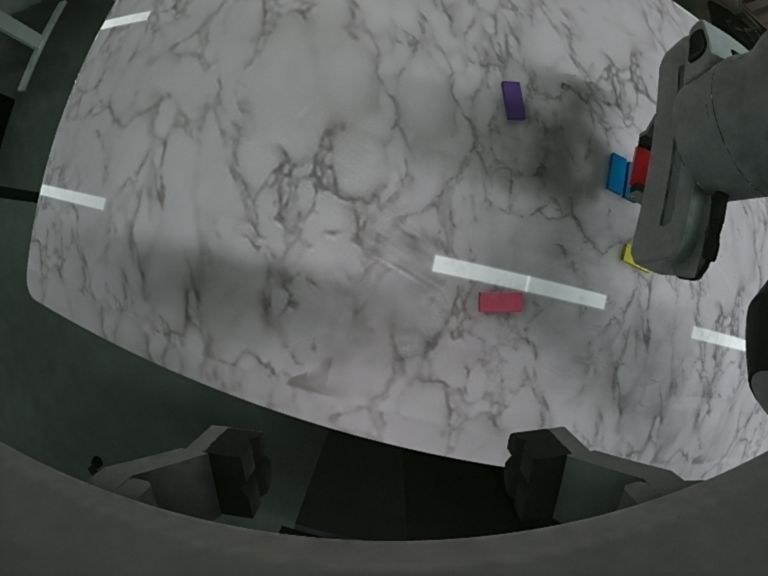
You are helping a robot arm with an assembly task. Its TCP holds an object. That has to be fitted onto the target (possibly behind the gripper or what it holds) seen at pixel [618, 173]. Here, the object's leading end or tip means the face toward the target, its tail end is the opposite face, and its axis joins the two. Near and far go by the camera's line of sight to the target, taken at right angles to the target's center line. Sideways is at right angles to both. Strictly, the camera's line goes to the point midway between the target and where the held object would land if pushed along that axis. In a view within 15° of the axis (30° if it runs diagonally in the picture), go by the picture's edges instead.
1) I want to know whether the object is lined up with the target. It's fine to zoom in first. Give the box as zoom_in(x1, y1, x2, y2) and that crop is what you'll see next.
zoom_in(590, 120, 690, 220)
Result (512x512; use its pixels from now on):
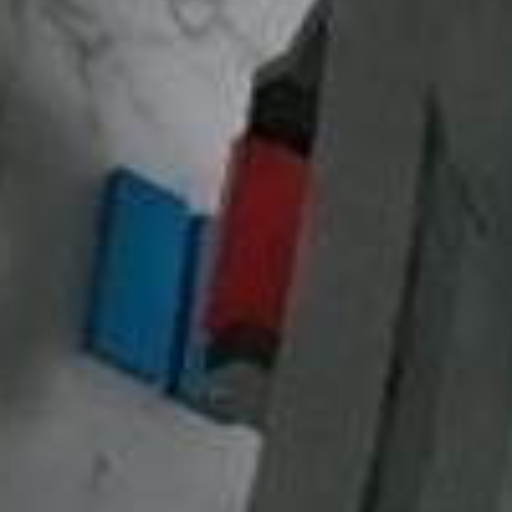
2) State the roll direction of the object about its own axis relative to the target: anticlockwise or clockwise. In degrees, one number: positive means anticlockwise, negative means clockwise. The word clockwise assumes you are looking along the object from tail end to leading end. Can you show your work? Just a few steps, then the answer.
Across its leading end, its midline runs from (211, 234) to (294, 273)
Matched to the target, that would run from (211, 237) to (295, 270)
So it's rolled about 3° clockwise
Answer: -3
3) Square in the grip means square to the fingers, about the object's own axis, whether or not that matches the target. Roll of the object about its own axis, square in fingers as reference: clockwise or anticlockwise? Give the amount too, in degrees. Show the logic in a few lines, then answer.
Across its leading end, its midline runs from (211, 234) to (294, 273)
Square in the fingers, that would run from (211, 236) to (295, 271)
So it's rolled about 2° clockwise
Answer: clockwise, 2 degrees
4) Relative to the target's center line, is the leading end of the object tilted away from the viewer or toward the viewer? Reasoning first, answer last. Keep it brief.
If it were straight, the object would be seen about 42° from end-on
It's seen about 28° from end-on
Its tail end leans 42 - 28 = 14° toward the viewer, so its leading end points away from the viewer
Answer: away
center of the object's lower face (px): (253, 253)
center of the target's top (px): (145, 271)
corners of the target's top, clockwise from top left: (120, 162), (192, 199), (167, 383), (94, 348)
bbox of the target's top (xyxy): [94, 162, 192, 383]
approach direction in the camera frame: [0.02, -0.07, 1.00]
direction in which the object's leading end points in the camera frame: [0.28, -0.07, 0.96]
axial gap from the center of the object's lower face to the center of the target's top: 37.0 mm
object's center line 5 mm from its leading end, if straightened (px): (268, 248)
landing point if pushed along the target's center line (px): (151, 290)
